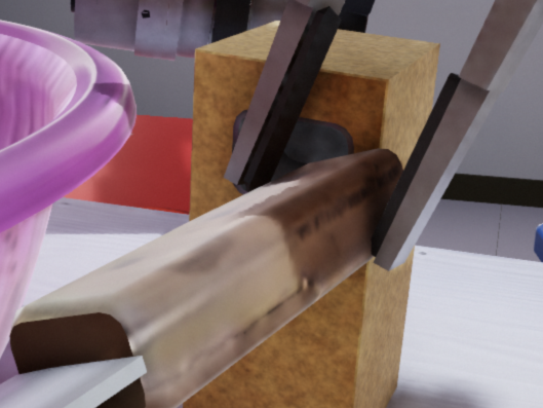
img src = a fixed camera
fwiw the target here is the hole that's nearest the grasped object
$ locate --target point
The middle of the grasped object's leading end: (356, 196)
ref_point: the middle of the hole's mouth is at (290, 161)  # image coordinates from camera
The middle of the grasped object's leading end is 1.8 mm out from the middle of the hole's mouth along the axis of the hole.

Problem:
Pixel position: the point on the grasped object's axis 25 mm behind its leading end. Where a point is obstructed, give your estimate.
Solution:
(314, 222)
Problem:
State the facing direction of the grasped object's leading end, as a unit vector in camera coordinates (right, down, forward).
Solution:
[0.47, -0.22, 0.85]
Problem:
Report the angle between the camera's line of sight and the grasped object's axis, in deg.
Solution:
29 degrees
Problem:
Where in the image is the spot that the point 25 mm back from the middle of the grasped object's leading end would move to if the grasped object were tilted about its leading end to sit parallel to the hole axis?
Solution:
(324, 228)
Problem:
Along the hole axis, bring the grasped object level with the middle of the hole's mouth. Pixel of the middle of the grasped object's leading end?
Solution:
(358, 194)
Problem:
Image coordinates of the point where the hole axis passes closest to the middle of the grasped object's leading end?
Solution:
(287, 163)
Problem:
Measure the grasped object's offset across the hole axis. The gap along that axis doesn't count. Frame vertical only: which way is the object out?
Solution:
Toward the bottom
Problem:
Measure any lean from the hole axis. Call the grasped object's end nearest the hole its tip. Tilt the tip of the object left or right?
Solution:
Left
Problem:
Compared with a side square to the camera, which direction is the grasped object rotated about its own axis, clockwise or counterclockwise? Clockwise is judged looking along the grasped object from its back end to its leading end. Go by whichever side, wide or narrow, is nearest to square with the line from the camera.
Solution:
Clockwise
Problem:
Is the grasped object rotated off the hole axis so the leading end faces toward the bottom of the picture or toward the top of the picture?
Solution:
Down
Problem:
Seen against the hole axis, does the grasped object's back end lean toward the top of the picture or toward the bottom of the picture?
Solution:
Up
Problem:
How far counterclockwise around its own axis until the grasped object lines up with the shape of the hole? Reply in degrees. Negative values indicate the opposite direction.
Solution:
-23
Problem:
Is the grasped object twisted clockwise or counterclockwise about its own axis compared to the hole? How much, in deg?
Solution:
Counterclockwise, 23 degrees
